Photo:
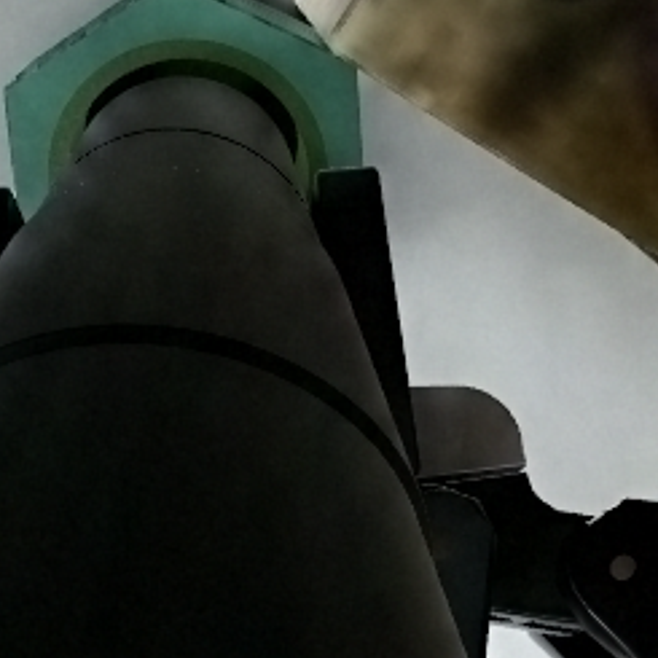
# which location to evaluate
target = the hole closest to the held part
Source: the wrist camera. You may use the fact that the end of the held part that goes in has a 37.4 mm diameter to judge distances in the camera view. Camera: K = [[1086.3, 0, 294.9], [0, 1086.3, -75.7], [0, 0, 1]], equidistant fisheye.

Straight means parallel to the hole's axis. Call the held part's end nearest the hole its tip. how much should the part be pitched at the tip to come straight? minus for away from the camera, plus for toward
+2°
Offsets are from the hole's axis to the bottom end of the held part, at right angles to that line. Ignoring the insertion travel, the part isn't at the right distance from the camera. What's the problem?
It's too far from the camera.
